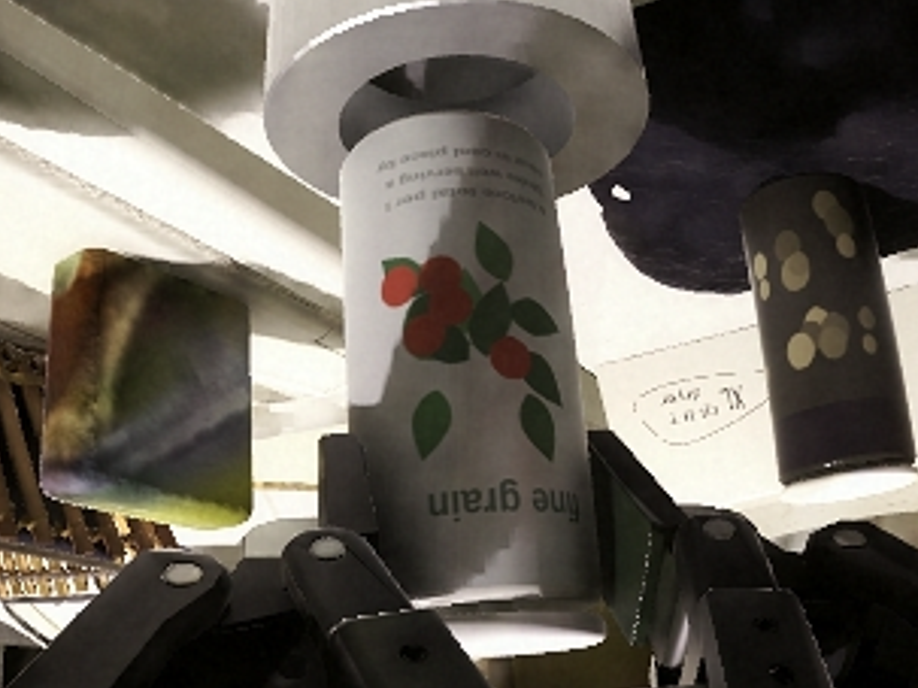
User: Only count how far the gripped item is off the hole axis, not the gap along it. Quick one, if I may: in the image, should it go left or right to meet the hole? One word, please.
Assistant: right

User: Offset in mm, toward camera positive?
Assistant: -8 mm

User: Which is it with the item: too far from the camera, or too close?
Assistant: Too far from the camera, 8 mm.
